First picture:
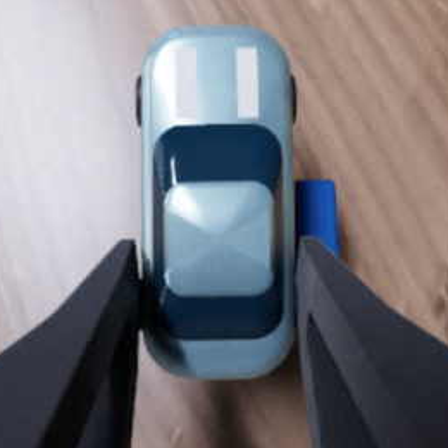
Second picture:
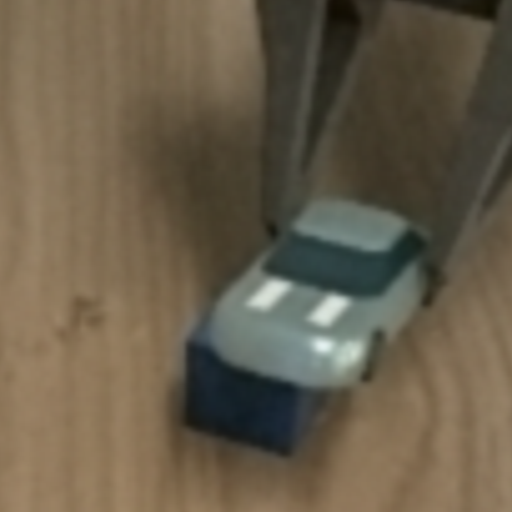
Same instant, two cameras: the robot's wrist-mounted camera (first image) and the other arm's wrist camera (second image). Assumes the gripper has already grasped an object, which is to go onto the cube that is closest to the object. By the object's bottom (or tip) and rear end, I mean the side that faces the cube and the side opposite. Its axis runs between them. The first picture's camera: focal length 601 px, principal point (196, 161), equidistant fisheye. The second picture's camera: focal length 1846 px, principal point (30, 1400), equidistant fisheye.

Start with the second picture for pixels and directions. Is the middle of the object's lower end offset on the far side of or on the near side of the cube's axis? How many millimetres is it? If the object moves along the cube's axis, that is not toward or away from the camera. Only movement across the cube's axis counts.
9.8 mm to the near side

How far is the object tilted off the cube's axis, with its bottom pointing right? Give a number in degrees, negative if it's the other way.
-2.2

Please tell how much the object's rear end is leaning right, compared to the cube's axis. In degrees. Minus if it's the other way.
2.2

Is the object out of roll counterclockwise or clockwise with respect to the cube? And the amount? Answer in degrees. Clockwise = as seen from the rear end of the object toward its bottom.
0.6° clockwise

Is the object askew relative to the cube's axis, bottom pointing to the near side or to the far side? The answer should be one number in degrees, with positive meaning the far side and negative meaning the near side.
-10.1

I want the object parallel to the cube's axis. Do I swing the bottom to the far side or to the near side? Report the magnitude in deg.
10.1° to the far side
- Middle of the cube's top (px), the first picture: (284, 233)
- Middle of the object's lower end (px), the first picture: (216, 202)
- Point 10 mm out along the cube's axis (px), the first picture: (290, 226)
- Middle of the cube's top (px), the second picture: (263, 323)
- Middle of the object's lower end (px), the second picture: (328, 320)
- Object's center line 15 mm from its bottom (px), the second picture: (337, 256)
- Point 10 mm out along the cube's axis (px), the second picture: (265, 285)
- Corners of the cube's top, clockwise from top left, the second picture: (227, 277), (341, 308), (301, 371), (182, 339)
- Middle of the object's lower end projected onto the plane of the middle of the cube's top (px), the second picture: (324, 356)
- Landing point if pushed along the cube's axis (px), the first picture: (216, 210)
